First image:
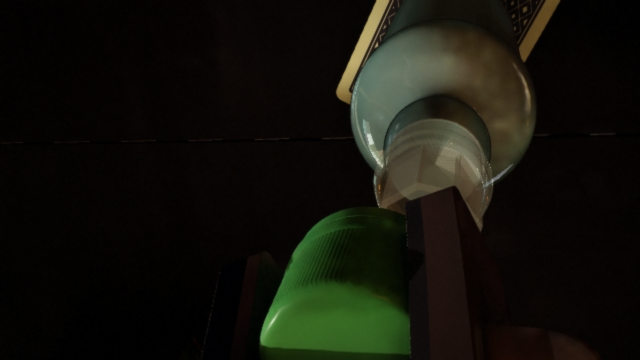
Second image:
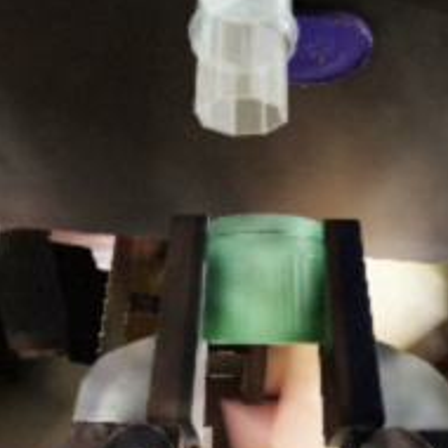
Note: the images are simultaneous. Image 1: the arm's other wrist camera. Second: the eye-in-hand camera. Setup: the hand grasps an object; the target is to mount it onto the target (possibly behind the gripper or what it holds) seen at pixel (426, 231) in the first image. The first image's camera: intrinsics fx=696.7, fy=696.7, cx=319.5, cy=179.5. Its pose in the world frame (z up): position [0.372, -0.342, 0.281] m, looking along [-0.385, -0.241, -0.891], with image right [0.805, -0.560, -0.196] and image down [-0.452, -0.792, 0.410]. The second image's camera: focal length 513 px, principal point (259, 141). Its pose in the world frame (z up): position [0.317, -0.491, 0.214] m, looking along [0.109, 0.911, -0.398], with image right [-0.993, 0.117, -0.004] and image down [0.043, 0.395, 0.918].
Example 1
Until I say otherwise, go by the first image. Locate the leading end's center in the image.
(371, 276)

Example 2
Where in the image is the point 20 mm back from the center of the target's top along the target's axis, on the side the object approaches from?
(419, 290)

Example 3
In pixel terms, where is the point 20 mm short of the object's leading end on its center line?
(352, 355)

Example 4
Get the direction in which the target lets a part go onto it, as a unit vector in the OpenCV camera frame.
[0.20, -0.41, 0.89]

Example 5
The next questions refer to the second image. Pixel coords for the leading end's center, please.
(264, 228)

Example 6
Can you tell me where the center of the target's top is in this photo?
(242, 116)

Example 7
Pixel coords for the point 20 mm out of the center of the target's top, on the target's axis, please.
(240, 205)

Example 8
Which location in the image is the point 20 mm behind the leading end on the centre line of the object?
(263, 328)

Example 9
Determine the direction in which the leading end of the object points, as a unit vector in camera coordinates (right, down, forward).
[0.01, -0.92, 0.39]

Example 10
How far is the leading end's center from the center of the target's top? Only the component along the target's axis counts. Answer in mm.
22.9 mm

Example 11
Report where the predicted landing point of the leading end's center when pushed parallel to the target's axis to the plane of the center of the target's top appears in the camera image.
(264, 129)

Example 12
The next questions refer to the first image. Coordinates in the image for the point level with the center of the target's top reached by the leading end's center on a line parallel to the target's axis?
(387, 211)

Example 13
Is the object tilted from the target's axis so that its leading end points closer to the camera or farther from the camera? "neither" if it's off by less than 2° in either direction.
neither

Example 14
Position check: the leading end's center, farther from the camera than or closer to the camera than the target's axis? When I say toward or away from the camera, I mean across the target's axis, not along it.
closer

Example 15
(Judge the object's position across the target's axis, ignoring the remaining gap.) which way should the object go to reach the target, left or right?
right

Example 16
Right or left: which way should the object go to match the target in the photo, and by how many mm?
Right, 7.8 mm

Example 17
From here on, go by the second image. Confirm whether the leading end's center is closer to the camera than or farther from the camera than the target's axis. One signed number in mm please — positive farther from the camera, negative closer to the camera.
+6.6

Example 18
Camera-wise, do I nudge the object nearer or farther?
nearer
